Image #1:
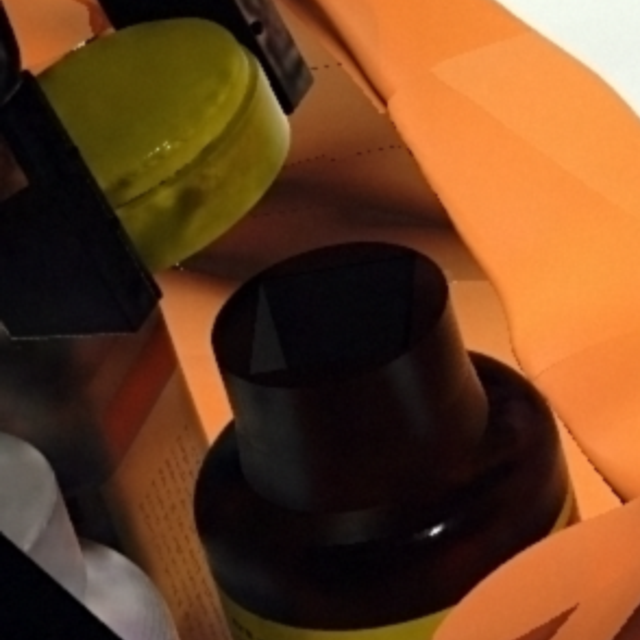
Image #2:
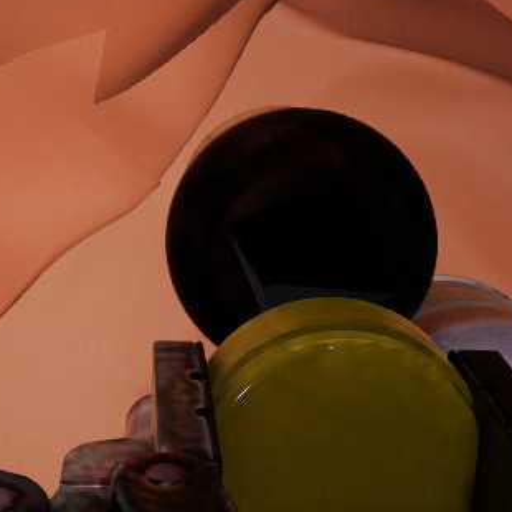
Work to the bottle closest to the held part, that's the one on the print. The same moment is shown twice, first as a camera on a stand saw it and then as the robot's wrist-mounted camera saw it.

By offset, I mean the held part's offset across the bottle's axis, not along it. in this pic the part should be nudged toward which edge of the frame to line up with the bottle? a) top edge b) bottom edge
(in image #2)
a
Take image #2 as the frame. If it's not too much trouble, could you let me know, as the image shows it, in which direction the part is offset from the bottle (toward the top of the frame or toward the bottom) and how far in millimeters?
Toward the bottom of the frame, 21.3 mm
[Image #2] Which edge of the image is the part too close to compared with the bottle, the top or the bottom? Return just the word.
bottom
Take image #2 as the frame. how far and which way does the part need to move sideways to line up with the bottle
0.6 mm left
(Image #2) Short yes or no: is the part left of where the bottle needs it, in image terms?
No
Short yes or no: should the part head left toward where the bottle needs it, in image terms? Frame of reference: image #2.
Yes
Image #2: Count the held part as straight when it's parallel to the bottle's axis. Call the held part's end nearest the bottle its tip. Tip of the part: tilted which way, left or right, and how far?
5° to the left
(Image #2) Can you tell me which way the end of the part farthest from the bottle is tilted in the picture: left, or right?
Right
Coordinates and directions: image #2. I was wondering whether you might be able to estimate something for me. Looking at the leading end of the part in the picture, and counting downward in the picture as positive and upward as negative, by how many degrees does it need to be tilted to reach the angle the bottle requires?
+12°
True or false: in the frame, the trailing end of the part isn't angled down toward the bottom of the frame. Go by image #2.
False
